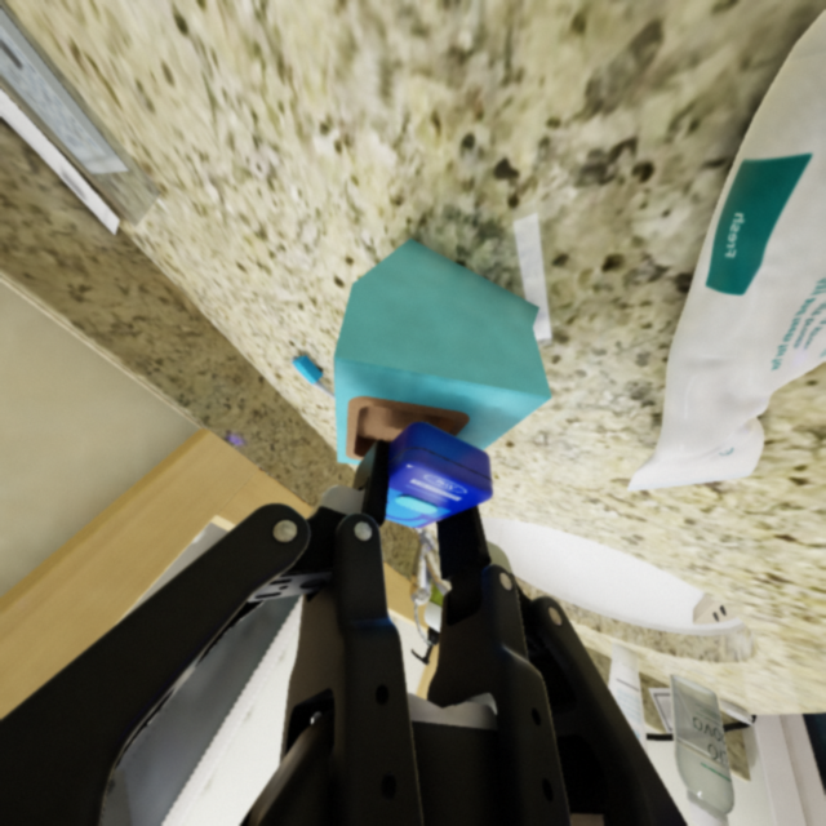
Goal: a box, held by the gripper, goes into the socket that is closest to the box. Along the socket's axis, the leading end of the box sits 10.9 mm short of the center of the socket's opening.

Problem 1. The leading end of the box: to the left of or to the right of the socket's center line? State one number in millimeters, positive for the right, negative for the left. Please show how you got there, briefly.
Leading end at [419, 464], socket at [397, 440]
Gap along the axis ≈ 10.9 mm
Pushed straight in, it lands at [420, 442]
Its miss has a component of 22.6 px to the right
Scale that way ≈ 2.1 px/mm
Offset = 22.6 / 2.1 = 10.8 mm
Final answer: 10.8
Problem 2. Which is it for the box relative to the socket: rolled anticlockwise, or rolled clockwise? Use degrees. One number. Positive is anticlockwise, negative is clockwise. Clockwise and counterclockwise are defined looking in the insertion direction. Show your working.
Across its leading end, its midline runs from [382, 448] to [452, 478]
Matched to the socket, that would run from [378, 454] to [459, 473]
So it's rolled about 17° clockwise
Final answer: -17
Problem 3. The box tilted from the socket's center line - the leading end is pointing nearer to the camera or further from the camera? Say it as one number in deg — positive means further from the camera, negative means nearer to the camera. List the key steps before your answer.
Leading end at [419, 464]
10 mm back along its center line: [417, 484]
If it were straight, that would be at [418, 486]
The difference has a component of 1.2 px nearer to the camera
At about 0.61 px/mm, that's 1.2 / 0.61 = 2.0 mm
Its back end leans asin(2.0 / 10) = 12° that way, so its leading end points further from the camera
Final answer: 12
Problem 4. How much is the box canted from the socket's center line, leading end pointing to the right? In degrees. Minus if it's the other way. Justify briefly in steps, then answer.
Leading end at [419, 464]
10 mm back along its center line: [417, 484]
If it were straight, that would be at [418, 486]
The difference has a component of 2.0 px to the left
At about 2.31 px/mm, that's 2.0 / 2.31 = 0.9 mm
Its back end leans asin(0.9 / 10) = 5° that way, so its leading end points to the right
Final answer: 5
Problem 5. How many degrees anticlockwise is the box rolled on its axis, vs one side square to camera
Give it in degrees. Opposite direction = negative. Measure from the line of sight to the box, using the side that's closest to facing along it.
-29
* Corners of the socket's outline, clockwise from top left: [359, 403], [459, 419], [421, 464], [353, 456]
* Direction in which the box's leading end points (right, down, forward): [0.12, -0.74, 0.66]
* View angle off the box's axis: 59°
